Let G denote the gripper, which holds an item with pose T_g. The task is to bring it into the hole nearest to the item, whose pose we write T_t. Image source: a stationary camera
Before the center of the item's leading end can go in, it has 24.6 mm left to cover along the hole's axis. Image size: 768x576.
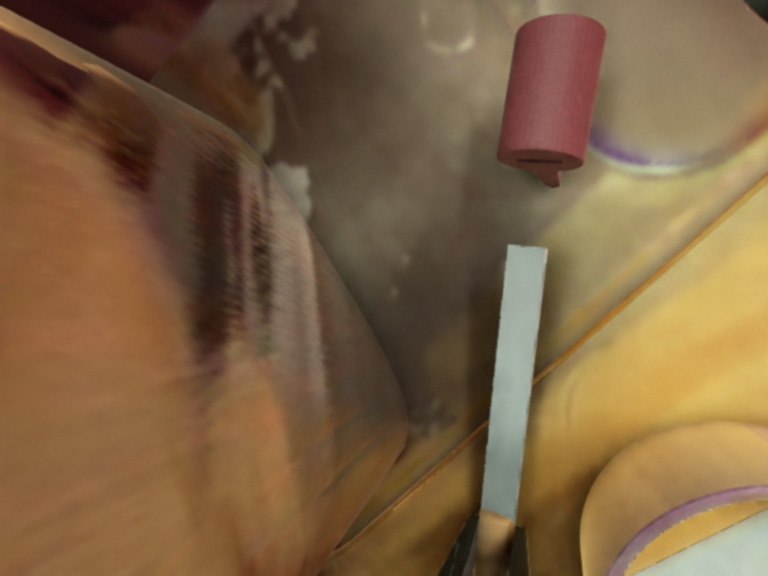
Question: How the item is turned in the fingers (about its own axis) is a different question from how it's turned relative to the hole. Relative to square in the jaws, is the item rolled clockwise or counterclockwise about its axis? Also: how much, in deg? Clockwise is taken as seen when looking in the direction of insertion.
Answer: 8 deg counterclockwise
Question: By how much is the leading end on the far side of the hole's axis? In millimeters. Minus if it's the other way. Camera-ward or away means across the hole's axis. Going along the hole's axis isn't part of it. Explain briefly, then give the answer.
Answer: Leading end at (527, 245), hole at (538, 161)
Gap along the axis ≈ 24.6 mm
Pushed straight in, it lands at (541, 163)
Its miss has a component of 1.8 px away from the camera
Scale that way ≈ 0.89 px/mm
Offset = 1.8 / 0.89 = 2.0 mm
Final answer: 2.0
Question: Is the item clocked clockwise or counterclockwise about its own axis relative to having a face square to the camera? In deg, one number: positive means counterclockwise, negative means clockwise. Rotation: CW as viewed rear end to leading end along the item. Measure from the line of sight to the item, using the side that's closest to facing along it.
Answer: 12
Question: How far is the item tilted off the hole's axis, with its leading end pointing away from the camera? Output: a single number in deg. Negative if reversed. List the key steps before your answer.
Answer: If it were straight, the item would be seen about 85° from end-on
It's seen about 94° from end-on
Its rear end leans 94 - 85 = 9° away from the camera, so its leading end points towards the camera
Final answer: -9
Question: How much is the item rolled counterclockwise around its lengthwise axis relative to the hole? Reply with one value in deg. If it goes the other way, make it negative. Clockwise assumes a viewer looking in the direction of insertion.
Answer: 2
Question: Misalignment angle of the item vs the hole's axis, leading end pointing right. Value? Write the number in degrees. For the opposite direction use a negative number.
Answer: -3
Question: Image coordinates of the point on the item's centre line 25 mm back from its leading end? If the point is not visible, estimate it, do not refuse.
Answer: (518, 326)
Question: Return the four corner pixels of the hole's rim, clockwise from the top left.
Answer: (515, 158), (561, 160), (562, 163), (517, 162)
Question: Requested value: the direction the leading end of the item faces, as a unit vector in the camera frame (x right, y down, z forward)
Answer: [0.06, -0.98, -0.19]
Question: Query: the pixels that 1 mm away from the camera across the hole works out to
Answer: 0.9
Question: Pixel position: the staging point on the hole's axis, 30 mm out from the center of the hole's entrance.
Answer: (521, 263)
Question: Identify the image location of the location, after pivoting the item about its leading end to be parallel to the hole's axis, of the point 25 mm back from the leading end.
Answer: (513, 328)
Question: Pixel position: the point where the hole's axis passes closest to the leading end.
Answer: (524, 244)
